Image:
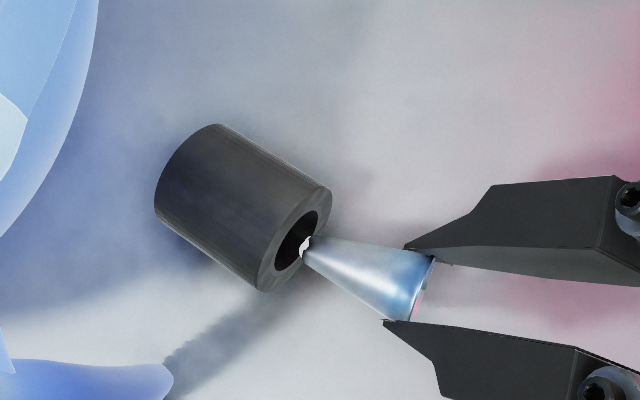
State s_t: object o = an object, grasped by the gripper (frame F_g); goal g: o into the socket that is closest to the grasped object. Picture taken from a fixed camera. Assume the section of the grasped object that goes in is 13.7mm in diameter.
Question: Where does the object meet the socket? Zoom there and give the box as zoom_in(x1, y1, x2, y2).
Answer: zoom_in(200, 150, 450, 400)
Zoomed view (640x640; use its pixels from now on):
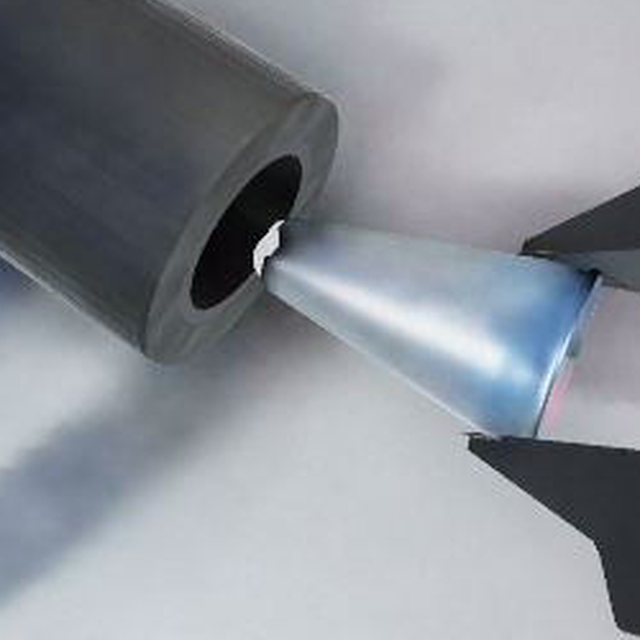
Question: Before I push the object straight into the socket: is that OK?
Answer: Not yet. Tilt the object's back end 11° toward the bottom of the picture, pivoting on its leading end. Then push it straight in.
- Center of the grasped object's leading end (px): (260, 245)
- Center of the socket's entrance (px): (247, 233)
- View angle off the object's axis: 74°
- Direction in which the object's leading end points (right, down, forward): [-0.90, -0.33, 0.27]
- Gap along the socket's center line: 1.7 mm
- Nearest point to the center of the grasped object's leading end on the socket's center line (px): (262, 242)
